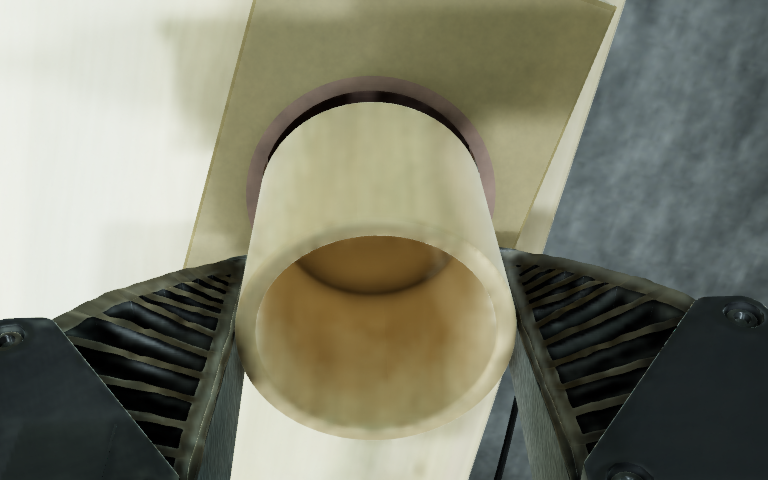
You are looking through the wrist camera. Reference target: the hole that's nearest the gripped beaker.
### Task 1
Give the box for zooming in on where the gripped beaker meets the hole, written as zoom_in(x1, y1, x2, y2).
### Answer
zoom_in(130, 10, 590, 470)
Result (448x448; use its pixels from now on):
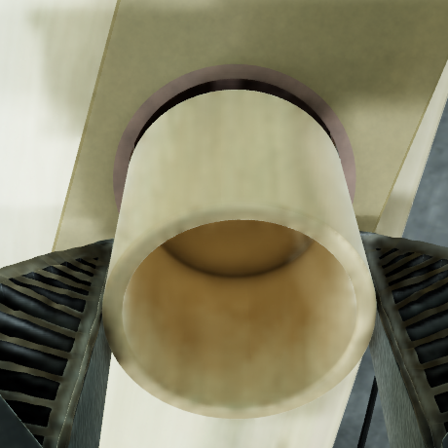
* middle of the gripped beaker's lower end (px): [235, 188]
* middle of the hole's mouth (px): [235, 184]
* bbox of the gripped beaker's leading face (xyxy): [126, 88, 342, 276]
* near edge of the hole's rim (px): [229, 78]
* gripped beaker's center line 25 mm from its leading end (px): [237, 239]
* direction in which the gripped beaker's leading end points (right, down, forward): [-0.03, -0.53, 0.85]
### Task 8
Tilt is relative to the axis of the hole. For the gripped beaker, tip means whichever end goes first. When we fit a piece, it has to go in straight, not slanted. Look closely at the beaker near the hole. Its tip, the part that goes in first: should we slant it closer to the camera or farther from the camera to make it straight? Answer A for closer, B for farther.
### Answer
B
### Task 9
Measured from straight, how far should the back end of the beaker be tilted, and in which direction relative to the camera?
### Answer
8°, toward the camera
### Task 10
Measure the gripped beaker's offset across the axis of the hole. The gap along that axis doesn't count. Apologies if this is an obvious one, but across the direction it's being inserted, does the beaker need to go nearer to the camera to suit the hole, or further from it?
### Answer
further
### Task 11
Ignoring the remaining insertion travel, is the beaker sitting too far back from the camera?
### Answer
No.
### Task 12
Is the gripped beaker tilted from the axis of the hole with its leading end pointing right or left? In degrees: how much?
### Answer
1° right
